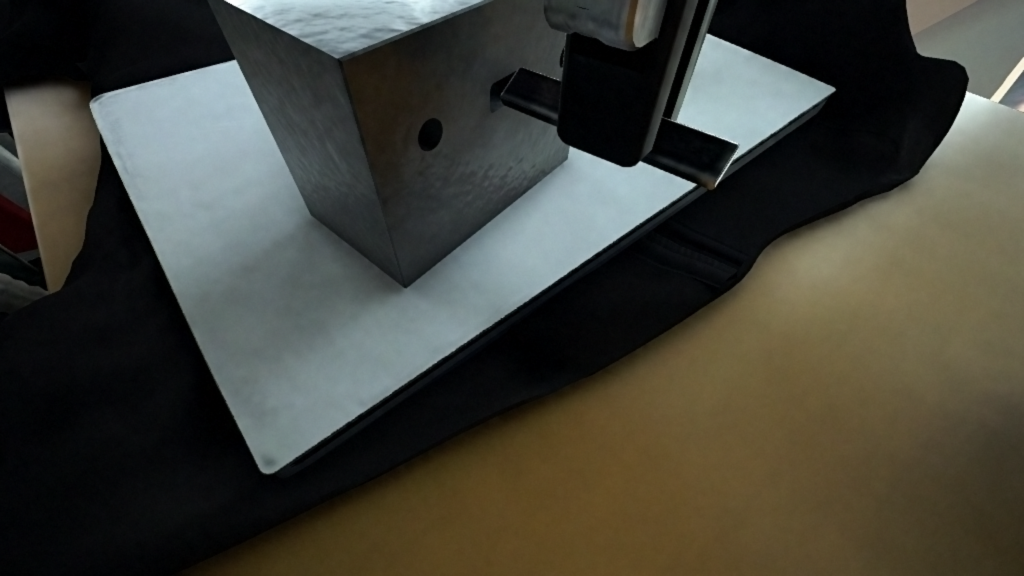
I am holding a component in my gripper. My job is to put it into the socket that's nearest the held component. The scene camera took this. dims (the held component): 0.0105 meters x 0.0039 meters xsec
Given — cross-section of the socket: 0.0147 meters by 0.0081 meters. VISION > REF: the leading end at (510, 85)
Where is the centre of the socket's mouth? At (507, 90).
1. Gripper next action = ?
Swing the component's tail end 2° toward the bottom of the picture, pivoting on its leading end. Turn it 29° clockwise, as seen from its tail end. Shift the component 2.2 mm further from the camera. Then guide it straight in.
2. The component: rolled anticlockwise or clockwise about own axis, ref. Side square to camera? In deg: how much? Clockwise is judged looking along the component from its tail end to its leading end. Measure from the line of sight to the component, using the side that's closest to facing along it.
Clockwise, 30°
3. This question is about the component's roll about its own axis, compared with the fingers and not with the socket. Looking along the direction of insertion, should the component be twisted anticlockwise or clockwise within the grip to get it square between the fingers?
clockwise
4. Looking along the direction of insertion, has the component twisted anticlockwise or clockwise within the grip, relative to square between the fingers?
anticlockwise
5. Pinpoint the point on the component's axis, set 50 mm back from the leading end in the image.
(687, 153)
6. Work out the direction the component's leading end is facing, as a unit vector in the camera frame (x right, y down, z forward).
[-0.78, -0.49, 0.39]
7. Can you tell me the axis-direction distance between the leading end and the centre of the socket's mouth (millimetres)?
1.9 mm
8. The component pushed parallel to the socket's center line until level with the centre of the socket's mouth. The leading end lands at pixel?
(505, 83)
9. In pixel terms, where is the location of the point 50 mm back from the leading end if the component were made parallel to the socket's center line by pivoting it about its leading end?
(683, 162)
